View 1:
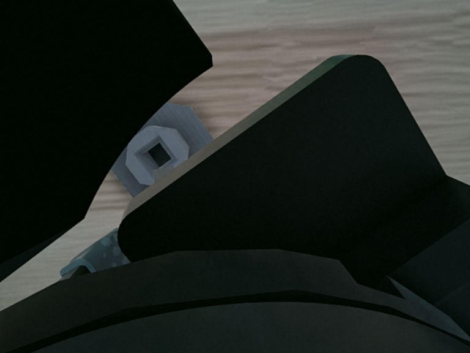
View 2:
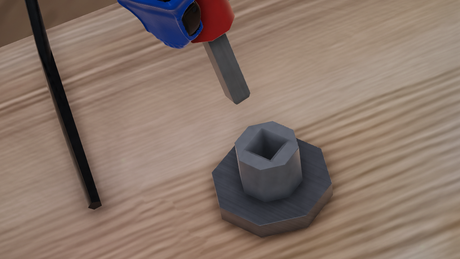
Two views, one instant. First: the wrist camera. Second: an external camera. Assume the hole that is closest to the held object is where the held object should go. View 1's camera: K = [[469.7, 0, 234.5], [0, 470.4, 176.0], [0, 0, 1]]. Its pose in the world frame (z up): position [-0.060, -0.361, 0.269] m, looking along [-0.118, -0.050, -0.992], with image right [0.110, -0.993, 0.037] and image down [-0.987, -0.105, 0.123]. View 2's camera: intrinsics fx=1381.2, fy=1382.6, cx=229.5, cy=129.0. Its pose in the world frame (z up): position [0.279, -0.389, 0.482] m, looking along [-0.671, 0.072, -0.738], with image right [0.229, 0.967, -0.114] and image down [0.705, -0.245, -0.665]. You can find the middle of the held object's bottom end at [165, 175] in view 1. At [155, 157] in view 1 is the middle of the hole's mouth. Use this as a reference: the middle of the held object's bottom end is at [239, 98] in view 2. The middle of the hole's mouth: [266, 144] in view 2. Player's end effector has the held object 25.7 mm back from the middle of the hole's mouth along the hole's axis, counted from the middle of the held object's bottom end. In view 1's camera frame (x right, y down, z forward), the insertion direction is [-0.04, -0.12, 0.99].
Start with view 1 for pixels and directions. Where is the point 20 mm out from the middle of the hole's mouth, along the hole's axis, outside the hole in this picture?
[148, 161]
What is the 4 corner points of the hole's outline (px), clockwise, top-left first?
[135, 153], [158, 136], [176, 160], [153, 177]
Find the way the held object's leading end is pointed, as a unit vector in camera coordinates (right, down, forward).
[-0.19, -0.35, 0.92]
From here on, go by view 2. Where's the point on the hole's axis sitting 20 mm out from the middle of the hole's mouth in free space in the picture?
[261, 110]
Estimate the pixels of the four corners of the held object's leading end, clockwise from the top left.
[227, 99], [242, 89], [251, 96], [236, 106]
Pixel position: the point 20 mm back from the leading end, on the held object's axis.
[222, 57]
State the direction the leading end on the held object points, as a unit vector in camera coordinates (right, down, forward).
[0.33, 0.75, 0.58]
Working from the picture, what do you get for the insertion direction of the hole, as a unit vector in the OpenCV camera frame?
[0.11, 0.67, 0.74]
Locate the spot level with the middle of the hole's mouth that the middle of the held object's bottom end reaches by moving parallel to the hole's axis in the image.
[246, 142]
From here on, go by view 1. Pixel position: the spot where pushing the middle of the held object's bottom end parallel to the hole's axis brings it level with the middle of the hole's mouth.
[172, 167]
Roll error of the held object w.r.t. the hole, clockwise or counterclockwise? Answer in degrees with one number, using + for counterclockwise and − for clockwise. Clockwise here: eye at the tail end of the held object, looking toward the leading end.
-23.5
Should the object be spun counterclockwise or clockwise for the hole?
Counterclockwise
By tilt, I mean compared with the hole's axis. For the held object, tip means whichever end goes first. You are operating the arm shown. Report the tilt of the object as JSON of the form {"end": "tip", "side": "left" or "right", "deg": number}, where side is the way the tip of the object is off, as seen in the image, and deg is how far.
{"end": "tip", "side": "left", "deg": 8.8}
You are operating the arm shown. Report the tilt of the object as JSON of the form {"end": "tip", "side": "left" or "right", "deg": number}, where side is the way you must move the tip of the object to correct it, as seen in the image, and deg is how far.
{"end": "tip", "side": "right", "deg": 8.8}
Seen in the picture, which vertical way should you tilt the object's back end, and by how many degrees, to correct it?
Up, 13.3°
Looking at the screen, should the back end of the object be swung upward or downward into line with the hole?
upward
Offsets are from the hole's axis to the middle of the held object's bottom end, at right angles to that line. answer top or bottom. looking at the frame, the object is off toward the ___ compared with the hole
bottom
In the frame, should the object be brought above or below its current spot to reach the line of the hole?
Above
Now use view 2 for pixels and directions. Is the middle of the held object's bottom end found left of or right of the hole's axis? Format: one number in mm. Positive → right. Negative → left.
-7.5
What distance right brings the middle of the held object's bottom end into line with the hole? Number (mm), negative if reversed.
7.5
